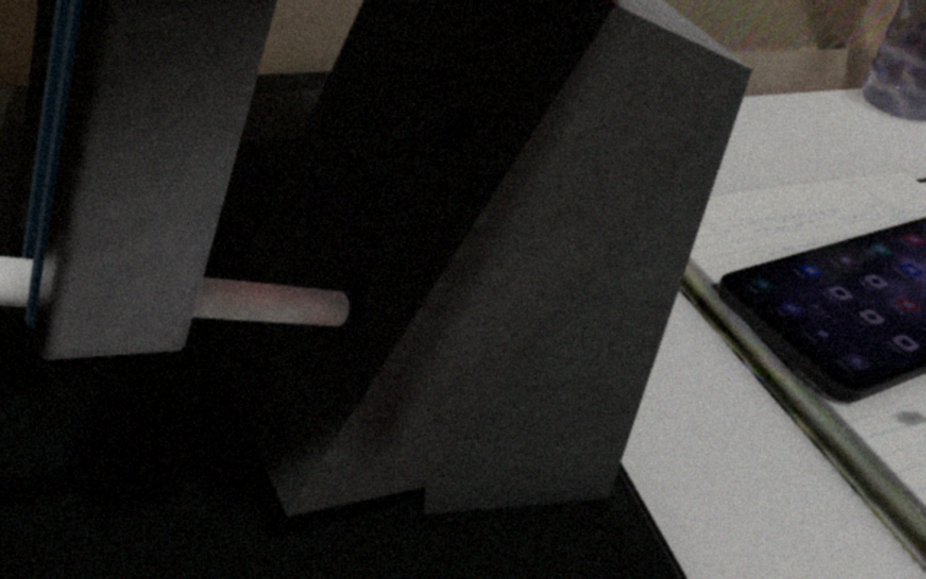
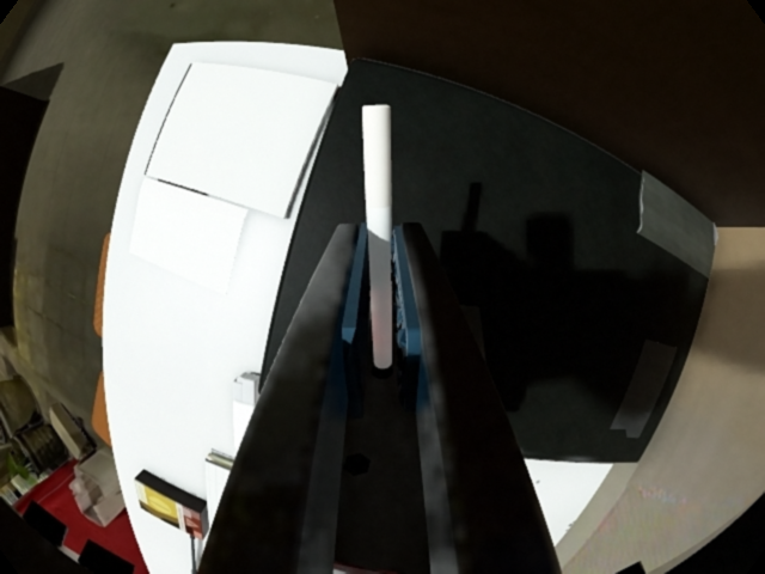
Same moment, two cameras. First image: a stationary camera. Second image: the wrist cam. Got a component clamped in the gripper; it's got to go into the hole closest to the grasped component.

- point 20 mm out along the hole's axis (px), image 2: (381, 329)
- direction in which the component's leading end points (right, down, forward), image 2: [0.02, 0.82, 0.57]
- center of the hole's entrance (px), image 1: (354, 300)
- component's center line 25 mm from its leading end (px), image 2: (381, 311)
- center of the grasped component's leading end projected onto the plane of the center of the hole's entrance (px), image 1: (350, 308)
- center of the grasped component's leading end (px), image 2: (382, 362)
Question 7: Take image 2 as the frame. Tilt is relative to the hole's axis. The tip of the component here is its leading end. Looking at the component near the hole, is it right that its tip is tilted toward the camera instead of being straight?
No
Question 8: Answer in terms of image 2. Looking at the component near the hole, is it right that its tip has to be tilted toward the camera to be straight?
Yes
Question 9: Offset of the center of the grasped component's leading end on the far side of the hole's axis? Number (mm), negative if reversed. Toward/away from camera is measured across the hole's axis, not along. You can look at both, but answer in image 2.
2.2
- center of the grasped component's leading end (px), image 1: (340, 308)
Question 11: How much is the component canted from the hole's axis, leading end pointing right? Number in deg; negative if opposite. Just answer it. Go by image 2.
0
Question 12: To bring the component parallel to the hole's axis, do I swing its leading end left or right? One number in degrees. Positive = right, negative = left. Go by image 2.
0
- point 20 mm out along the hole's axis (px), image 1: (260, 299)
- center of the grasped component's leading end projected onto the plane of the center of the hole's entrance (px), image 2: (383, 367)
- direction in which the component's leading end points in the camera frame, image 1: [0.69, 0.09, 0.72]
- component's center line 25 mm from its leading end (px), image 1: (221, 299)
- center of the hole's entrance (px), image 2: (382, 371)
